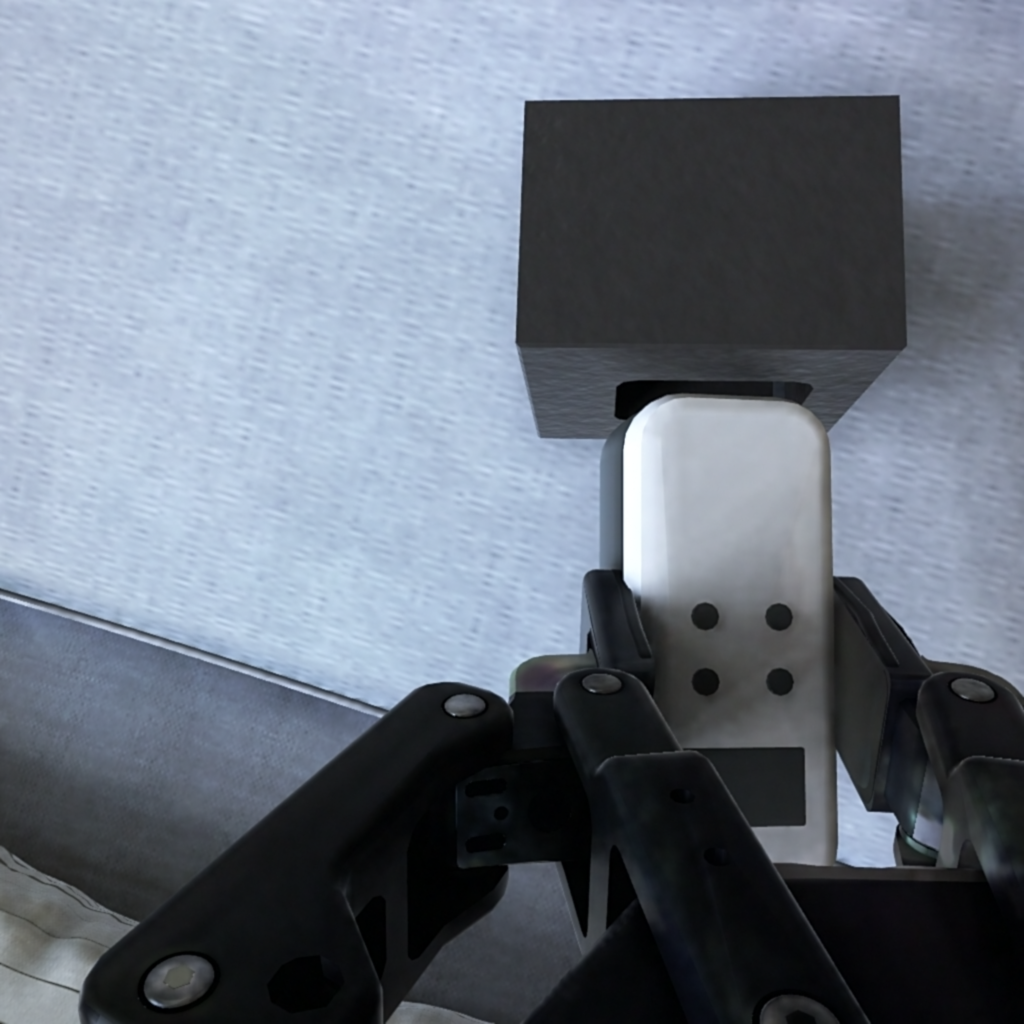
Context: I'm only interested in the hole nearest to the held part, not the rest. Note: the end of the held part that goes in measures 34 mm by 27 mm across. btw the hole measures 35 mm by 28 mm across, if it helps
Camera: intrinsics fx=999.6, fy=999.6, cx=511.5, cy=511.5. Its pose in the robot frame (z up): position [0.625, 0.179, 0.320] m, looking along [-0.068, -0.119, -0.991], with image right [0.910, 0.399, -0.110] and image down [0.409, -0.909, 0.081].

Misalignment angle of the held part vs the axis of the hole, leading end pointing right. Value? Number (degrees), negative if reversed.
-0.8

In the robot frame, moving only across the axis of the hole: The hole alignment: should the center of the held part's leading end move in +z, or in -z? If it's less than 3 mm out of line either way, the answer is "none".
-z

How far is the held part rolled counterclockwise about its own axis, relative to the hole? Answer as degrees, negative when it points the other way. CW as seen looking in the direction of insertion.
-13.2

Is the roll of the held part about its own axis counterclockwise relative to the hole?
no

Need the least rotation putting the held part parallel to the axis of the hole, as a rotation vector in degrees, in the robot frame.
[-4, -2, -1]

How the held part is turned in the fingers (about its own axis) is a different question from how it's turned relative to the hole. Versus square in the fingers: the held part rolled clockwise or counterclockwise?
clockwise

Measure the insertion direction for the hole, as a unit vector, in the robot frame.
[-0.38, 0.89, -0.25]

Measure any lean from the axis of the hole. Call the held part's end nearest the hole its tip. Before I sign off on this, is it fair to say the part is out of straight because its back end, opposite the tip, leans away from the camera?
Yes

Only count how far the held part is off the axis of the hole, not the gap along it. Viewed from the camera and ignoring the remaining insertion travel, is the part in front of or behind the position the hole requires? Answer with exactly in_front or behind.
in_front
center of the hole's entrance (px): (708, 402)
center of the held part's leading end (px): (709, 407)
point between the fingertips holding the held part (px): (716, 623)
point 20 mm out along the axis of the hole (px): (707, 506)
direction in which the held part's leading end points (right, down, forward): [0.01, -1.00, 0.09]
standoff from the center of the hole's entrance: 5.4 mm
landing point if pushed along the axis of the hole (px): (709, 376)
